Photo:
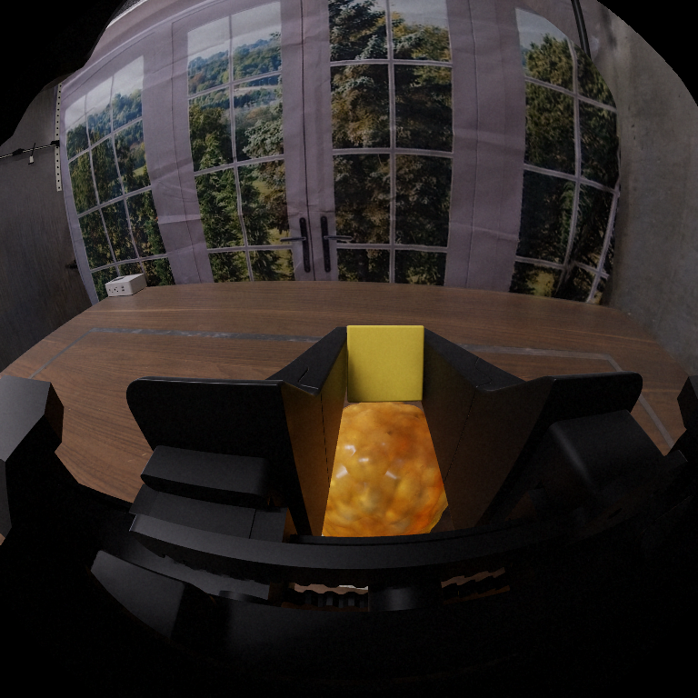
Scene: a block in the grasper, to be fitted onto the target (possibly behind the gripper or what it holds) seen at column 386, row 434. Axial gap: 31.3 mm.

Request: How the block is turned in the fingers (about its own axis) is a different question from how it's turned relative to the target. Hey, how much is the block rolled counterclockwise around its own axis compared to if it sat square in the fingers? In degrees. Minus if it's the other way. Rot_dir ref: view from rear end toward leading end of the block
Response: 1.6
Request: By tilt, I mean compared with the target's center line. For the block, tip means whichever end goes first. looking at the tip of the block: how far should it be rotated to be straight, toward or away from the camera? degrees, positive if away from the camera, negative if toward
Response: +27.3°
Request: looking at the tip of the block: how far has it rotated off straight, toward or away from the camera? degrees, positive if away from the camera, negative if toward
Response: -27.3°
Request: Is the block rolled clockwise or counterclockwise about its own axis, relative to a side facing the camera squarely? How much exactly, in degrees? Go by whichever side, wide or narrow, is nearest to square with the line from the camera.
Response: 7.3° counterclockwise
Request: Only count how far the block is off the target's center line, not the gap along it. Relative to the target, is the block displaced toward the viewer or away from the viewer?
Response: Toward the viewer
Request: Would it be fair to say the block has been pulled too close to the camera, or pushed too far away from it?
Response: pulled
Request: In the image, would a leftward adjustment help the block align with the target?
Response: No
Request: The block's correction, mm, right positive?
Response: 3.1 mm
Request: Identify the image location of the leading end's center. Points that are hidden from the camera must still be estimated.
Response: (381, 394)
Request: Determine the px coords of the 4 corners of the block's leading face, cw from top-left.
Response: (346, 387), (407, 386), (422, 401), (347, 403)
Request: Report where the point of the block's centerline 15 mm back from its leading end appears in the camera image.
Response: (381, 352)
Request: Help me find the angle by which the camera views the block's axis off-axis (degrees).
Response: 77.2
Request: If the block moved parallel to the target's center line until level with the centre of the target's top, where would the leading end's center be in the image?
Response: (378, 449)
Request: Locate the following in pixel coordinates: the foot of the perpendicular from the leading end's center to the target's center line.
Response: (390, 379)
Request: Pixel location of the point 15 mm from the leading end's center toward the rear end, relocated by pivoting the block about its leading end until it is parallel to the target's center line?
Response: (382, 359)
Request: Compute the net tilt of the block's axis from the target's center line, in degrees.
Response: 27.4
